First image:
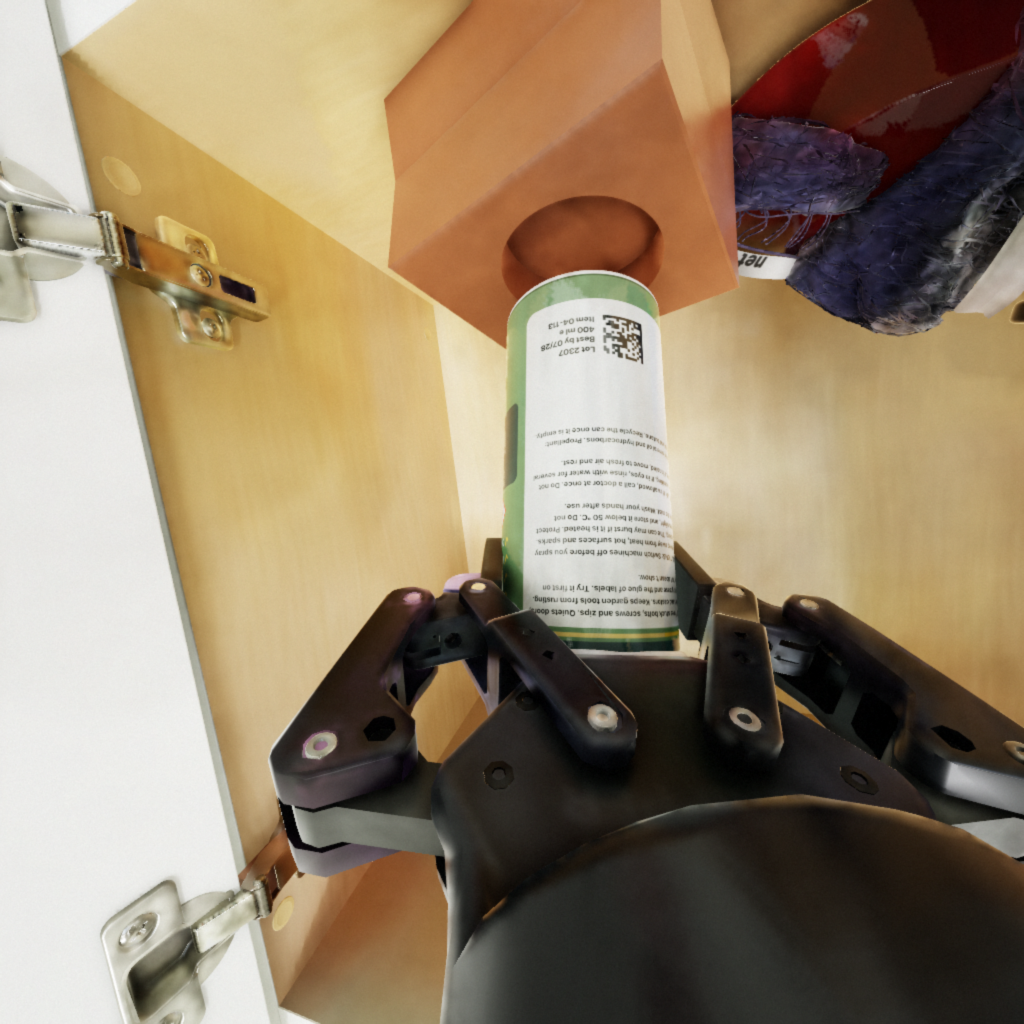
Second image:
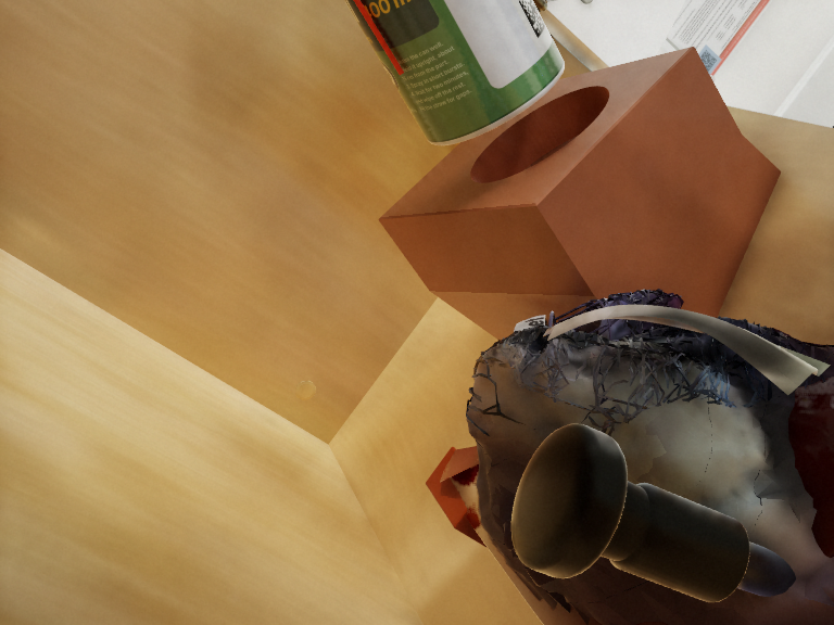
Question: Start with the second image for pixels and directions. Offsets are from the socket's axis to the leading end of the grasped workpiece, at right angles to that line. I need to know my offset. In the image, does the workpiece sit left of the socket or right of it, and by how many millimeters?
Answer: Left of it, 8.0 mm
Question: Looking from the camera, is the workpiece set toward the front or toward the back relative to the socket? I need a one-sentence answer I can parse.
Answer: It is set toward the front.
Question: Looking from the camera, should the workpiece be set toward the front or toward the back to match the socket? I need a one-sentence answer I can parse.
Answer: It should be set toward the back.
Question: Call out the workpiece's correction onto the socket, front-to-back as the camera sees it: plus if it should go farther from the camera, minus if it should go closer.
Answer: +1.2 mm
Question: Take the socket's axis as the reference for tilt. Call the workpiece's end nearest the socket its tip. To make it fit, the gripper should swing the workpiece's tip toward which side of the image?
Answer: Right
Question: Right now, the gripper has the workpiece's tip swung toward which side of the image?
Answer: Left
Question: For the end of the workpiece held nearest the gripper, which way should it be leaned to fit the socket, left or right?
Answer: left
